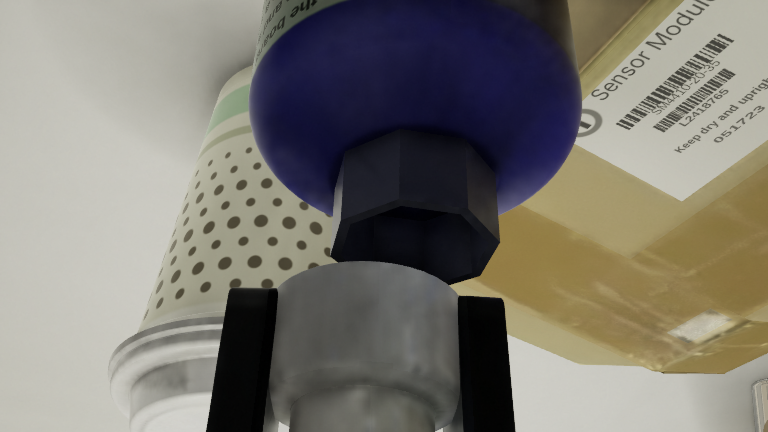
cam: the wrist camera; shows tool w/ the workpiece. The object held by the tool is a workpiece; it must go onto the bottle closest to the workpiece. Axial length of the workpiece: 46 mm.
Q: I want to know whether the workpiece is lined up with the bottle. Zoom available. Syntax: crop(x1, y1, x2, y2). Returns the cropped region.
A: crop(210, 42, 600, 432)
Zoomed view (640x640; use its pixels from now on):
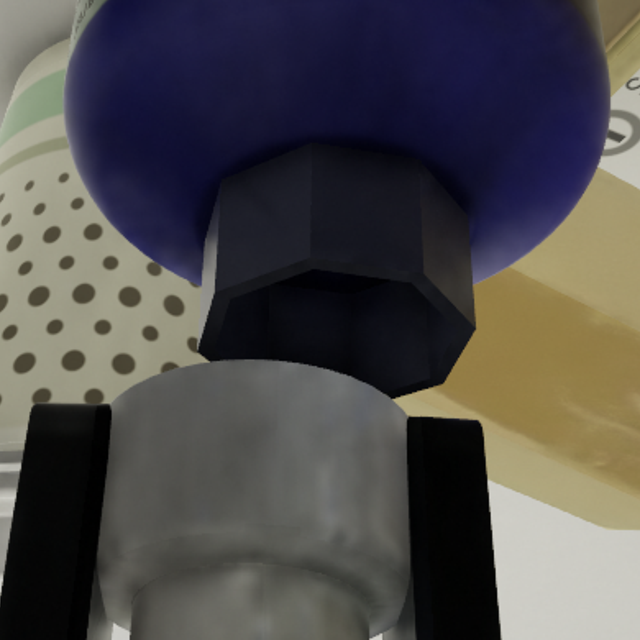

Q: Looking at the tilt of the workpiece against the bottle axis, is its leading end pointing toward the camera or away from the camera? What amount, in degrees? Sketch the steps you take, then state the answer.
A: If it were straight, the workpiece would be seen about 61° from end-on
It's seen about 61° from end-on
Its rear end leans 61 - 61 = 0°
Answer: 0 deg

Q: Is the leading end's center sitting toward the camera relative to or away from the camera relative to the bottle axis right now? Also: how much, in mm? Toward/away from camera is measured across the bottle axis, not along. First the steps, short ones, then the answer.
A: Leading end at x=257, y=441, bottle at x=334, y=340
Gap along the axis ≈ 2.7 mm
Pushed straight on, it lands at x=258, y=415
Its miss has a component of 75.9 px away from the camera
Scale that way ≈ 5.92 px/mm
Offset = 75.9 / 5.92 = 12.8 mm
Answer: away, 12.8 mm

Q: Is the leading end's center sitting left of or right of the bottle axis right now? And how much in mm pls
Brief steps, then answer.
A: Leading end at x=257, y=441, bottle at x=334, y=340
Gap along the axis ≈ 2.7 mm
Pushed straight on, it lands at x=258, y=415
Its miss has a component of 75.1 px left
Scale that way ≈ 11.4 px/mm
Offset = 75.1 / 11.4 = 6.6 mm
Answer: left, 6.6 mm

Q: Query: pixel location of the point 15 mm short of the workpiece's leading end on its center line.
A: x=251, y=599

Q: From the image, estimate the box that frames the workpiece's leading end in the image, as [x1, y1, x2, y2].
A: [96, 356, 417, 512]

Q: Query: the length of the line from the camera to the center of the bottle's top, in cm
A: 11.3 cm

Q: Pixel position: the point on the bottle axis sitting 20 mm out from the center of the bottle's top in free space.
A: x=335, y=564

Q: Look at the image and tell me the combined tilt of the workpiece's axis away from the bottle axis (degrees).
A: 0 deg
